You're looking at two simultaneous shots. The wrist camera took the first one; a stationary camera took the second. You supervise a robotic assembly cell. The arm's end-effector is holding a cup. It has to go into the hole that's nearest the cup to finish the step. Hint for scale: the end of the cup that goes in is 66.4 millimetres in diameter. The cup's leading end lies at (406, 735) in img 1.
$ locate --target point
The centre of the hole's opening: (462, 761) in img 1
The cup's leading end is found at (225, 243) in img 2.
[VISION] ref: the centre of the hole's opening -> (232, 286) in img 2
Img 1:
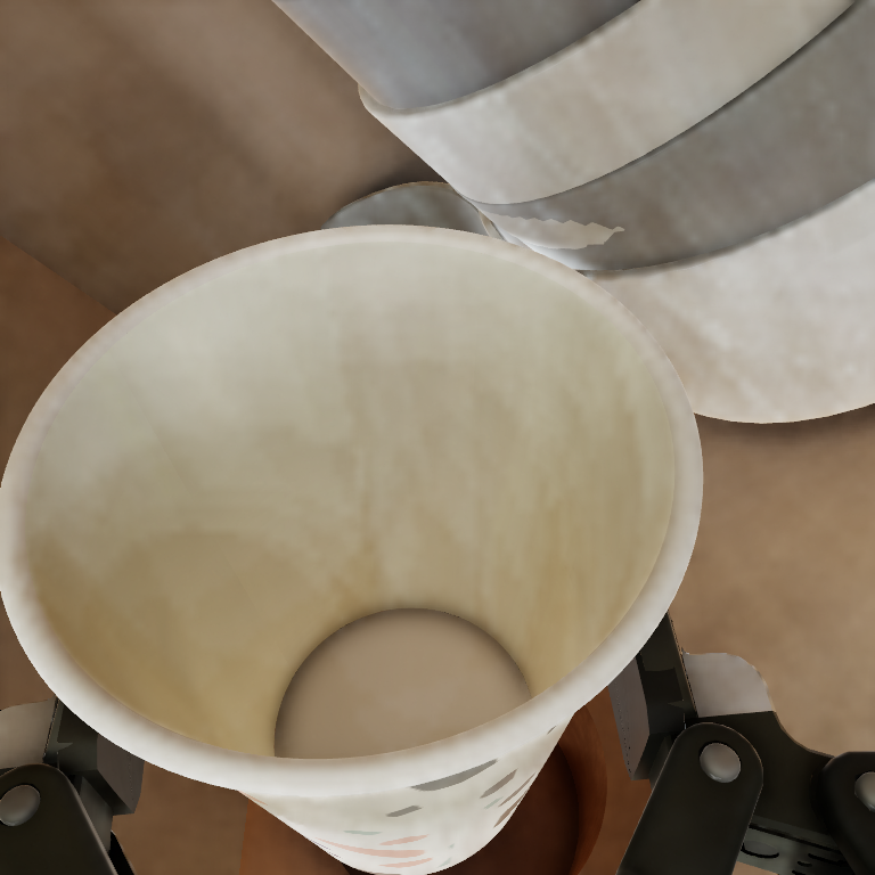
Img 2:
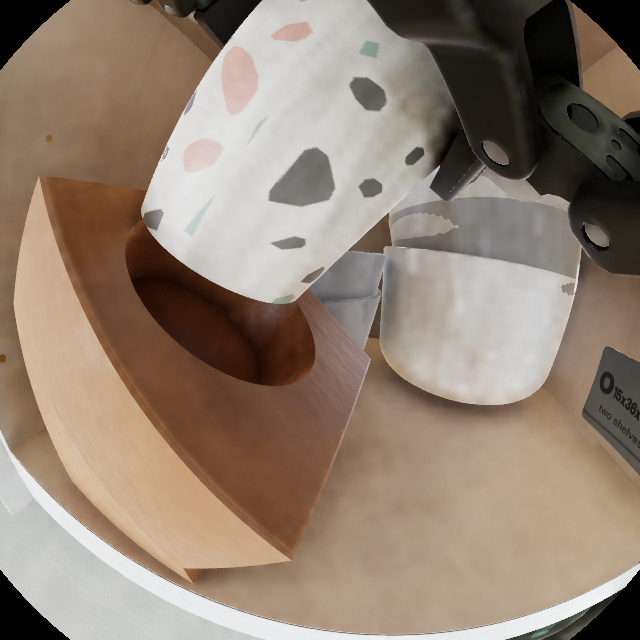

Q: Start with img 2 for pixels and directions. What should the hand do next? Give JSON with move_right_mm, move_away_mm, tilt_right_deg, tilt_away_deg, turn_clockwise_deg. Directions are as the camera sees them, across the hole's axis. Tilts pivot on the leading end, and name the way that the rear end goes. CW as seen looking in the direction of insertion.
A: {"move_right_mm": 10.6, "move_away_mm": -9.3, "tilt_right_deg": 6, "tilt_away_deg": -2, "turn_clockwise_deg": 0}
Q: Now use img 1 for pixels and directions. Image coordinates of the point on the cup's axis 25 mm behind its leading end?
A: (399, 693)
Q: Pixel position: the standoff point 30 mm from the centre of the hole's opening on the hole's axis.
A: (477, 711)
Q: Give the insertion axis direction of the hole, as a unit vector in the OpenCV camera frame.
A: [-0.08, 0.65, 0.75]
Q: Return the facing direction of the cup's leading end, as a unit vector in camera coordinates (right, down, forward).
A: [0.03, 0.64, 0.76]
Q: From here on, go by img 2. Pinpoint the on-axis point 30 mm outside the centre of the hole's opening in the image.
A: (298, 212)
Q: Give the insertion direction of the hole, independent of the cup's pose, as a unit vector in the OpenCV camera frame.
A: [-0.70, 0.63, 0.33]
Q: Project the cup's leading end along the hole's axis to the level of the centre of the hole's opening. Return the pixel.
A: (215, 256)
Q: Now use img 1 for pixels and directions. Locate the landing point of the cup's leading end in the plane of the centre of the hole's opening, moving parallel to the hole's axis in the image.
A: (405, 745)
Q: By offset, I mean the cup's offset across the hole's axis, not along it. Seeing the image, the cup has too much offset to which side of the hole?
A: The left
